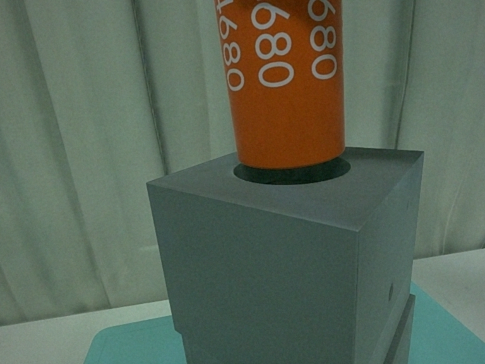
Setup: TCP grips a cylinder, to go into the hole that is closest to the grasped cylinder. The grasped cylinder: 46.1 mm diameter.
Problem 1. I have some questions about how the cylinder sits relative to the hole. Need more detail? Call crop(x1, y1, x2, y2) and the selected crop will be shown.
crop(130, 0, 400, 270)
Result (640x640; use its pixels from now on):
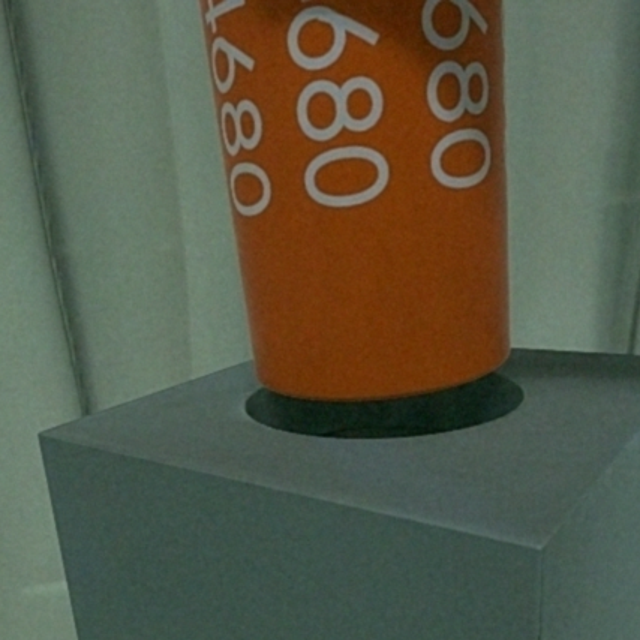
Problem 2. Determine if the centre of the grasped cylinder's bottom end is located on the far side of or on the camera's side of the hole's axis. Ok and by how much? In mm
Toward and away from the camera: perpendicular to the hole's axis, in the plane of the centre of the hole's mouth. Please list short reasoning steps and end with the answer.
Leading end at (379, 360), hole at (379, 394)
Gap along the axis ≈ 6.5 mm
Pushed straight in, it lands at (380, 394)
Its miss has a component of 0.3 px away from the camera
Scale that way ≈ 1.41 px/mm
Offset = 0.3 / 1.41 = 0.2 mm
So: Far side, 0.2 mm
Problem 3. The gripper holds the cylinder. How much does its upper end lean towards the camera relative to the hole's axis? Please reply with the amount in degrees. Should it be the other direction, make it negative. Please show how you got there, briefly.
If it were straight, the cylinder would be seen about 77° from end-on
It's seen about 74° from end-on
Its upper end leans 77 - 74 = 3° towards the camera, so its leading end points away from the camera
So: 3
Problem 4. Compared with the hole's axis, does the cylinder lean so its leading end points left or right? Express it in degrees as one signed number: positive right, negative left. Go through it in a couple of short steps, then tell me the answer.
Leading end at (379, 360)
50 mm back along its center line: (353, 60)
If it were straight, that would be at (367, 61)
The difference has a component of 14.5 px left
At about 6.26 px/mm, that's 14.5 / 6.26 = 2.3 mm
Its upper end leans asin(2.3 / 50) = 3° that way, so its leading end points right
So: 3
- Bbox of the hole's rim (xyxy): [246, 363, 523, 438]
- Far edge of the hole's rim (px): (378, 363)
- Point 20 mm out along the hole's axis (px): (375, 286)
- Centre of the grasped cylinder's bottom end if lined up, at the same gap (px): (378, 360)
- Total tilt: 4 degrees
